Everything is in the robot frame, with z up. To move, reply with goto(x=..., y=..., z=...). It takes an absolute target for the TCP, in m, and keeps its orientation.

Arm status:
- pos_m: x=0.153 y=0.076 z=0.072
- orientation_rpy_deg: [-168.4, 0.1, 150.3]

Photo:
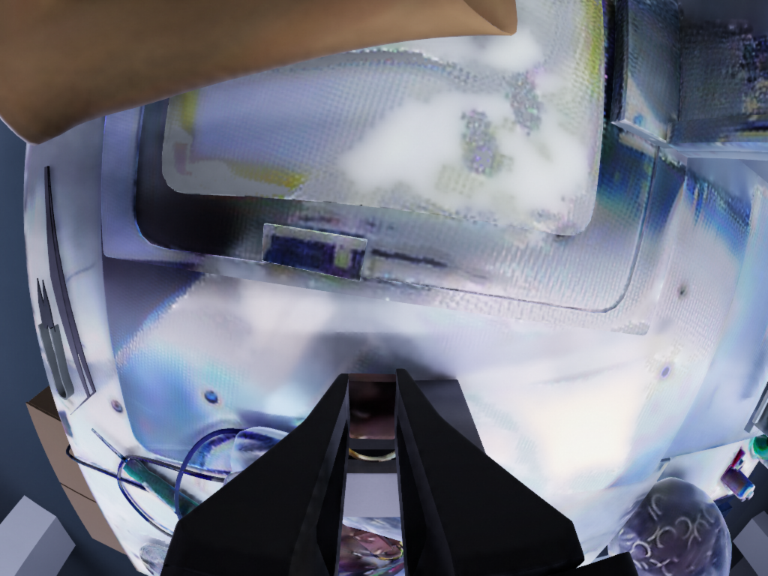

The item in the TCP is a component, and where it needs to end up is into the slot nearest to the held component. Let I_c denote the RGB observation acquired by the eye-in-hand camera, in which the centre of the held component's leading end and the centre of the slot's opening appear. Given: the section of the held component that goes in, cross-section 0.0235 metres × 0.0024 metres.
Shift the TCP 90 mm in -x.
goto(x=0.063, y=0.076, z=0.072)
